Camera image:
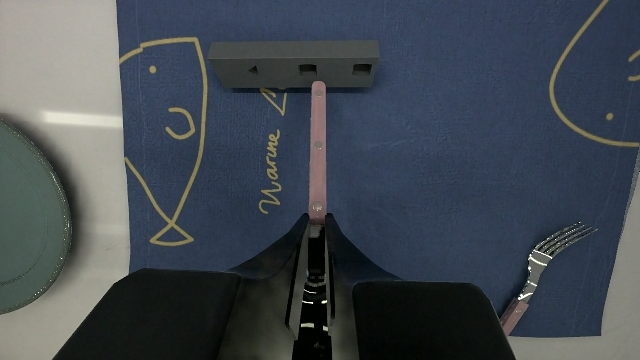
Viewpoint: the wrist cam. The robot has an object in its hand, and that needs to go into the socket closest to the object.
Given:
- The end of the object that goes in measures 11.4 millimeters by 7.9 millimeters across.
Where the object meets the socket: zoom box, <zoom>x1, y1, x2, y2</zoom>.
<zoom>260, 30, 360, 130</zoom>
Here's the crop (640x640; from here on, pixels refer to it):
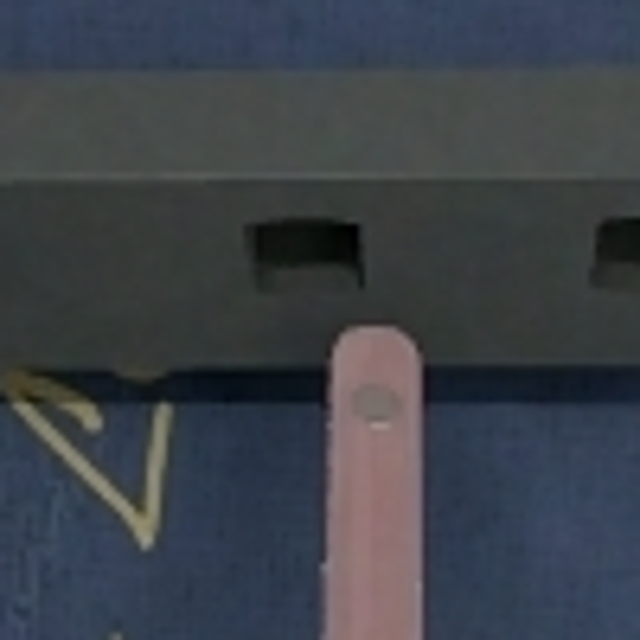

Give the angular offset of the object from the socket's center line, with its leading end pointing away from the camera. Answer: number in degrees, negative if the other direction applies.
-2

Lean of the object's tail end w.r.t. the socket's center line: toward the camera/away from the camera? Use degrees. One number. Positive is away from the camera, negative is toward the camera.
2

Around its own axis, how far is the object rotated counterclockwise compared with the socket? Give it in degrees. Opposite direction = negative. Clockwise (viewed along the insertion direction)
-7

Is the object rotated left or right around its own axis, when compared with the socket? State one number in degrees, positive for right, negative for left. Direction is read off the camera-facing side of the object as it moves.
7

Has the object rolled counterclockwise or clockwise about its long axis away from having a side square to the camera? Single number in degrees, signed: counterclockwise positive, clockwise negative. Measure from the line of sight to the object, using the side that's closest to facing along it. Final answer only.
-4

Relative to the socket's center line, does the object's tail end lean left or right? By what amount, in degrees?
1° right

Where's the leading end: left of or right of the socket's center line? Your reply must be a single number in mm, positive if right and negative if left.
9.7

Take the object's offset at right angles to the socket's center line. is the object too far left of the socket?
no
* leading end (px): [374, 344]
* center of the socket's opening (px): [305, 257]
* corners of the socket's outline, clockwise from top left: [242, 219], [360, 219], [364, 293], [253, 294]
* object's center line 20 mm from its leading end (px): [373, 472]
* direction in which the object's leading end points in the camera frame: [0.01, -0.95, 0.31]
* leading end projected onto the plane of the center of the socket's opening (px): [376, 261]
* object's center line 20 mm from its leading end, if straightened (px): [371, 468]
